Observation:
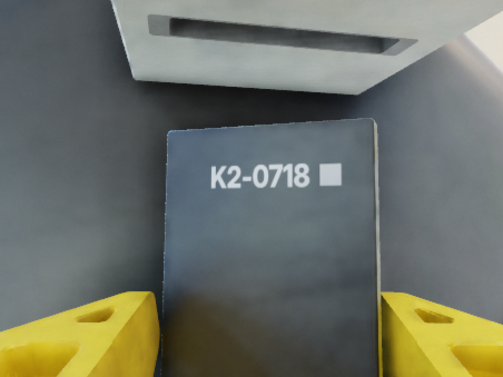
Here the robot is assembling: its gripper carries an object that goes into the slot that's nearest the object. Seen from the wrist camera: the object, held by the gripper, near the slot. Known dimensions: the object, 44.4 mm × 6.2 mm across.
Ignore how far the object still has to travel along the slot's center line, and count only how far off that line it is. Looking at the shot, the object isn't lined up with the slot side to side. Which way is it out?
Left
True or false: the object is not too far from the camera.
False
